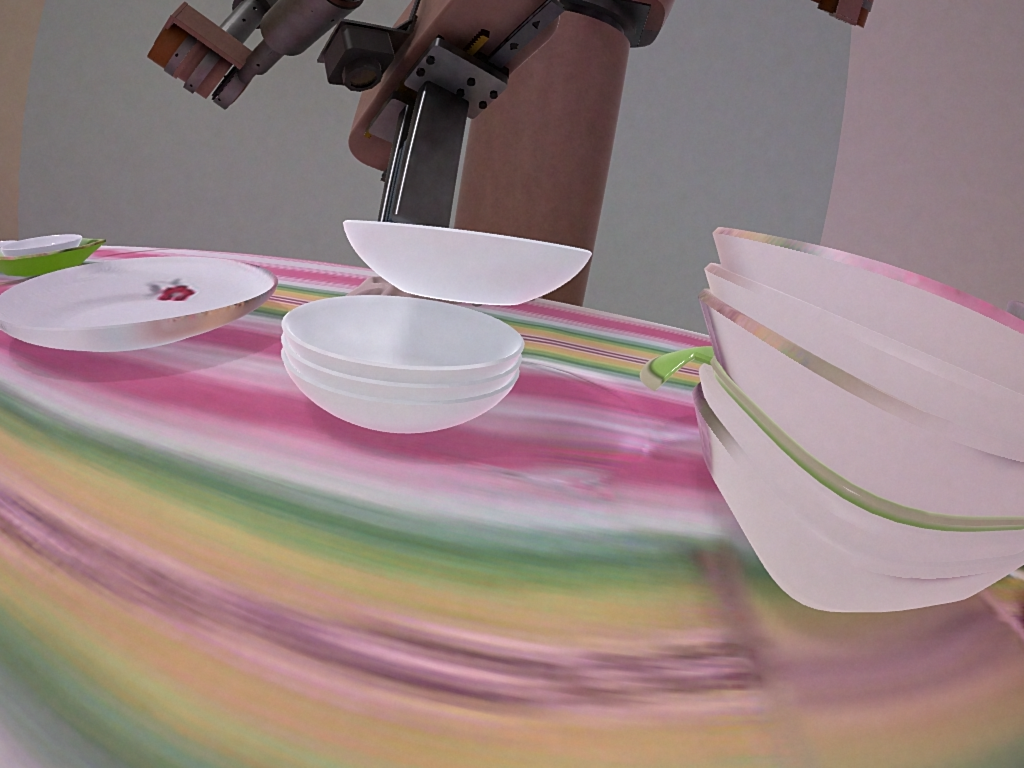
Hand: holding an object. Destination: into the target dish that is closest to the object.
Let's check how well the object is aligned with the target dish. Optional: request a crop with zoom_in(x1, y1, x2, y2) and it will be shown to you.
zoom_in(200, 30, 770, 600)
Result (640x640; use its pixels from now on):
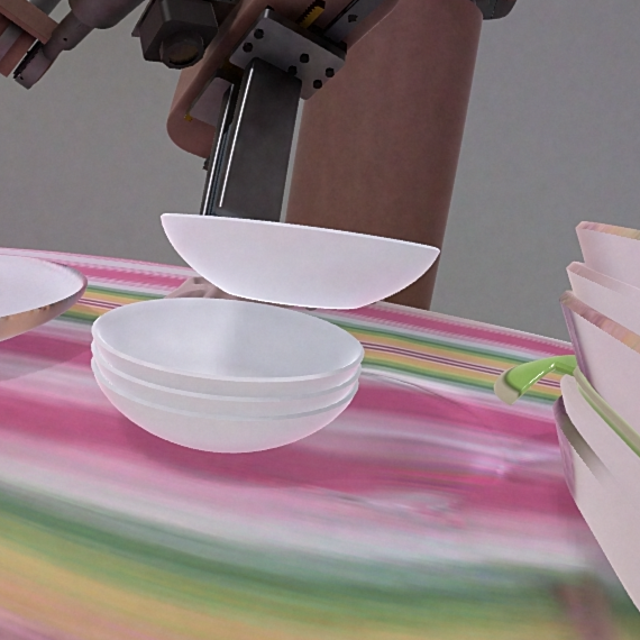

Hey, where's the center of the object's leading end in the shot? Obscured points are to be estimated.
(292, 296)

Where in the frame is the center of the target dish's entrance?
(229, 330)

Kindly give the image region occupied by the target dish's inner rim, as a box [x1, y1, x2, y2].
[98, 299, 357, 377]

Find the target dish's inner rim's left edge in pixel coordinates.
(104, 317)

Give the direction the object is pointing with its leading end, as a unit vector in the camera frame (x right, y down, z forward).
[-0.14, 0.95, 0.27]

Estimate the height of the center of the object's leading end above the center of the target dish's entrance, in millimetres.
11.6 mm

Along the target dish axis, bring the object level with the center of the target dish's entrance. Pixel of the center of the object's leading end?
(286, 335)

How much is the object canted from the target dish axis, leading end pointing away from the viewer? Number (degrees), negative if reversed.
-5

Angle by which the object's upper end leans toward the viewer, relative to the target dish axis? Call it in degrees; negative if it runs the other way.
-5
